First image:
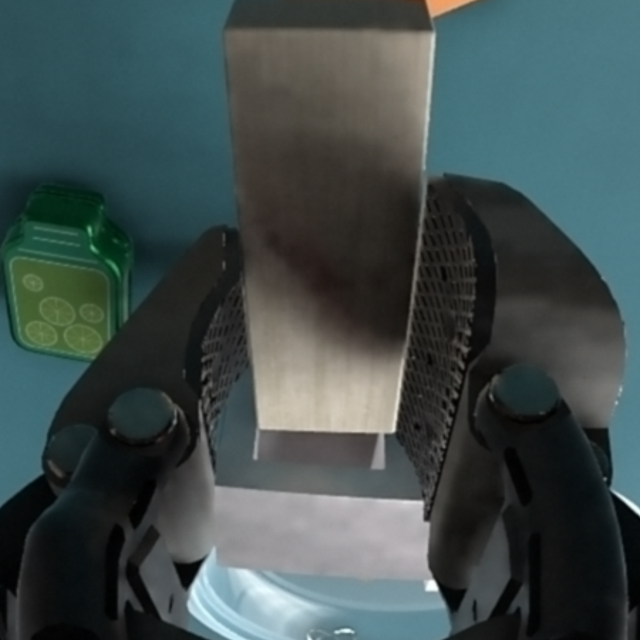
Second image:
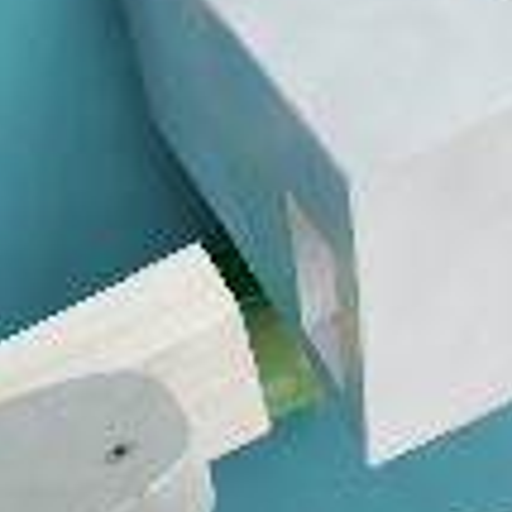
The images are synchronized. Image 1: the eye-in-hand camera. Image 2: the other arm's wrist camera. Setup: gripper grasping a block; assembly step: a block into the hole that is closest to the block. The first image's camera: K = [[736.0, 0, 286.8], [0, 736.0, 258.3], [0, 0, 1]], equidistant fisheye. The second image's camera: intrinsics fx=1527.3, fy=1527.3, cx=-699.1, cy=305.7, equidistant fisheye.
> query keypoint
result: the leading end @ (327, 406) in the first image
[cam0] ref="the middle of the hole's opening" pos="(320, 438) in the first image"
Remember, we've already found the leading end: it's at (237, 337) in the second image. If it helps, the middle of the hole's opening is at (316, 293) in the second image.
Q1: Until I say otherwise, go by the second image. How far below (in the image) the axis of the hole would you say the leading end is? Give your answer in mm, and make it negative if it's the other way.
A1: 1.2
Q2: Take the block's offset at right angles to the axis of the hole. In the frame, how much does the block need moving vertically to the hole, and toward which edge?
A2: 1.2 mm, toward the top edge
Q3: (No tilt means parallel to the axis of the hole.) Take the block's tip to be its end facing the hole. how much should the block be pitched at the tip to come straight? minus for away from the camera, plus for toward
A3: -4°
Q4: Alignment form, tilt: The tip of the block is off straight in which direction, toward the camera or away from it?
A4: The tip is off straight by 4° toward the camera.
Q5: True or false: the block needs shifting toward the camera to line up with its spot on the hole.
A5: False
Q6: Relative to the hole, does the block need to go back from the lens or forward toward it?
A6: Back from the lens, 1.2 mm.
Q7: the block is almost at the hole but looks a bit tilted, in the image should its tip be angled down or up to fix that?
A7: its tip should be angled down.
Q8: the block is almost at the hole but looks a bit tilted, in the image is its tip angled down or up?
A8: its tip is angled up.
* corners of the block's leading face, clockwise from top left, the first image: (263, 379), (392, 382), (394, 434), (257, 430)
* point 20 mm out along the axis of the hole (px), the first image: (328, 385)
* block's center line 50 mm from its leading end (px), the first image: (329, 227)
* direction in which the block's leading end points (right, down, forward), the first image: [0.03, 0.76, 0.64]
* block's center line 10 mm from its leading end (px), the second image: (179, 367)
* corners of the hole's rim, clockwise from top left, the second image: (284, 186), (332, 255), (344, 394), (302, 325)
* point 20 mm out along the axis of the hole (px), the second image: (201, 345)
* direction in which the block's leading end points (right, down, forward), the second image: [0.81, -0.44, -0.40]
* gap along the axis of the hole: 14.6 mm
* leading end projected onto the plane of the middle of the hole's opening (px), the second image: (321, 299)
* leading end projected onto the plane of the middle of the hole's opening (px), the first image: (321, 443)
